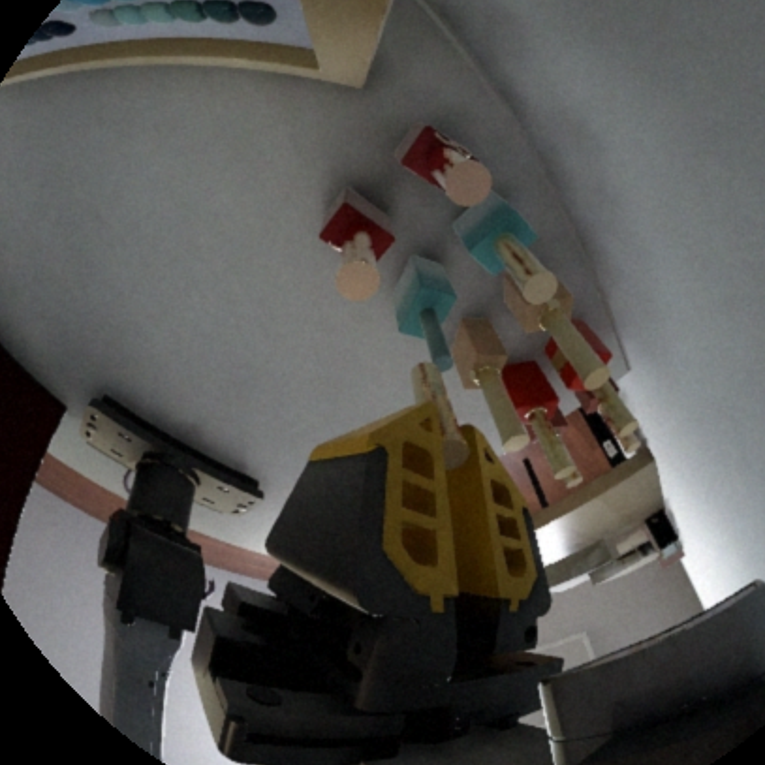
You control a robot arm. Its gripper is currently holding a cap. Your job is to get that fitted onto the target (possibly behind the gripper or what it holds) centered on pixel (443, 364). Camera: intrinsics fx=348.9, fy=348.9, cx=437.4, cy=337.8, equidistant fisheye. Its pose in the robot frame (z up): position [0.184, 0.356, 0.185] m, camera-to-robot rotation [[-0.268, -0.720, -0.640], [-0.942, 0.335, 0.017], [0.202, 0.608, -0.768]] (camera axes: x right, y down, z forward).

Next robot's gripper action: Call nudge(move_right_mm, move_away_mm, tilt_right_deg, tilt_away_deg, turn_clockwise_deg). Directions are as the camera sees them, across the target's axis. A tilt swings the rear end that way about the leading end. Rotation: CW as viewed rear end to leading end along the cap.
nudge(8.6, 2.6, 0, 8, 0)

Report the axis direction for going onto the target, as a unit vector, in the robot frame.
[0.00, 0.00, -1.00]

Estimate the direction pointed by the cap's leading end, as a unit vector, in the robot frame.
[-0.14, 0.02, -0.99]

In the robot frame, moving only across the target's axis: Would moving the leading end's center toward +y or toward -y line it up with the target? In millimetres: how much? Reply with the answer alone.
8.4 mm -y

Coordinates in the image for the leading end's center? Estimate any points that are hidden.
(425, 374)

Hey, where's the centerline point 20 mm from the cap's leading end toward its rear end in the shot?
(433, 405)

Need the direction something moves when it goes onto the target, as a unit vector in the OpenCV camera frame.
[-0.20, -0.61, 0.77]

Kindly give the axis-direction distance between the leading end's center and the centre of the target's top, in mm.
5.6

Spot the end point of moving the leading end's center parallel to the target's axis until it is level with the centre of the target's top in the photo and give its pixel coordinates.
(422, 365)
